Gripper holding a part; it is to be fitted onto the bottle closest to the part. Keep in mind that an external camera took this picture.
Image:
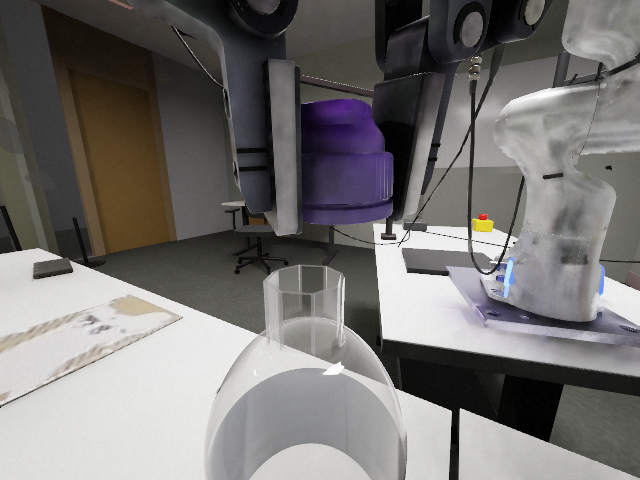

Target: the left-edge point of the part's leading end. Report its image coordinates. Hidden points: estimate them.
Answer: (285, 214)
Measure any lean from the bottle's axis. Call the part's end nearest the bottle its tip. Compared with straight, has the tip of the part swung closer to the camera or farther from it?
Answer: farther
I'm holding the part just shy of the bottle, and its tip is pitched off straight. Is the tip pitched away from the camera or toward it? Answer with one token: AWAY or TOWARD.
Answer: AWAY
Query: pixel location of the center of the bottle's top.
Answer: (304, 277)
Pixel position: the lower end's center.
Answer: (338, 212)
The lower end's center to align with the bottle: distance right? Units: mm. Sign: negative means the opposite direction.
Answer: -10.5
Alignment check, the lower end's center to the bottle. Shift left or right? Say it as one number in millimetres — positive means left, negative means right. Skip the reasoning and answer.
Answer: +10.5
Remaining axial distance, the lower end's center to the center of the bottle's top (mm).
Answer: 21.6 mm
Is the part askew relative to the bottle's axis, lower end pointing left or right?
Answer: Right
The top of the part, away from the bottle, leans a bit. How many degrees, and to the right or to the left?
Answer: 2° to the left
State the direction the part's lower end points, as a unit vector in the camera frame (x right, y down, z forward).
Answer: [0.04, 0.95, 0.32]
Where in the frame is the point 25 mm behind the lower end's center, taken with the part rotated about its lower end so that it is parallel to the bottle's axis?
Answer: (339, 124)
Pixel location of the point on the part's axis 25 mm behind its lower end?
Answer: (336, 122)
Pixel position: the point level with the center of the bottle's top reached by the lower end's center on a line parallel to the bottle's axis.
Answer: (336, 277)
